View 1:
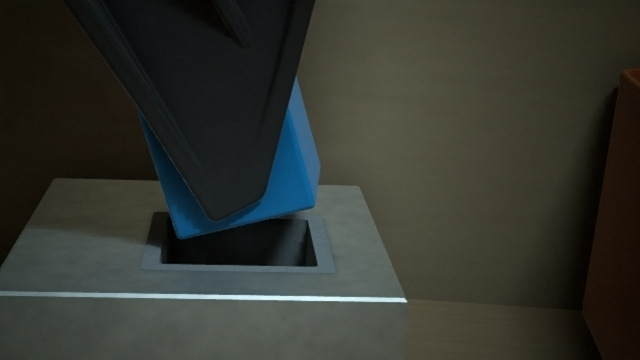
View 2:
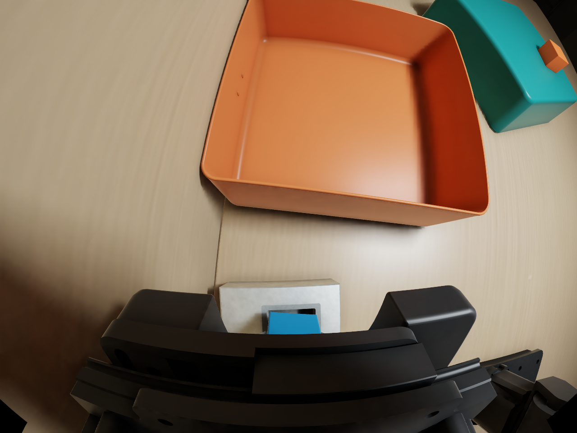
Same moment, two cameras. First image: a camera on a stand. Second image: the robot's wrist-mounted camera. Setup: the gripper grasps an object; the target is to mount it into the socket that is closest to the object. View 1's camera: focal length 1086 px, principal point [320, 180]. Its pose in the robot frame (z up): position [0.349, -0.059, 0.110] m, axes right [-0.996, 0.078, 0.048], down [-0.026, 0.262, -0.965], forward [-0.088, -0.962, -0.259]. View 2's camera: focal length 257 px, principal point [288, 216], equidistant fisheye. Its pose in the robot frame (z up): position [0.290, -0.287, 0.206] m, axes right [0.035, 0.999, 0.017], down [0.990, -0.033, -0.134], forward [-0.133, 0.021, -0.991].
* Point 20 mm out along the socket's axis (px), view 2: [292, 342]
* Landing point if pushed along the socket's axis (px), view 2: [290, 328]
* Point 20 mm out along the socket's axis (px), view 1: [241, 150]
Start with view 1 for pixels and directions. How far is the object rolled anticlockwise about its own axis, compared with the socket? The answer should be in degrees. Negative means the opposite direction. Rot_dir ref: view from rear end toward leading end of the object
-7
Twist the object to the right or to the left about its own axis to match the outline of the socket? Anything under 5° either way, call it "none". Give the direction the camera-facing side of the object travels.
Right
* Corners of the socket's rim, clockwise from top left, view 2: [266, 310], [315, 308], [316, 352], [268, 354]
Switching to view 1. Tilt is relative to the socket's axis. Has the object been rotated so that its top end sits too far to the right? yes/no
no
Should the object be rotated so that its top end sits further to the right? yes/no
yes
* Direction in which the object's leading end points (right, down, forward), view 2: [-0.02, -0.17, 0.99]
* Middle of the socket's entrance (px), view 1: [238, 240]
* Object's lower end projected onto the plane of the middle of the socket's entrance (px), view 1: [252, 239]
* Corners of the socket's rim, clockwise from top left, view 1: [167, 216], [307, 219], [318, 267], [158, 263]
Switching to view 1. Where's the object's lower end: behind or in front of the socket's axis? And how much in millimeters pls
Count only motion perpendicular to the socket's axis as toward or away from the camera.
Behind, 0.7 mm
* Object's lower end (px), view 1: [253, 203]
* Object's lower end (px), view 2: [291, 331]
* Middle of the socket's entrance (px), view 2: [291, 332]
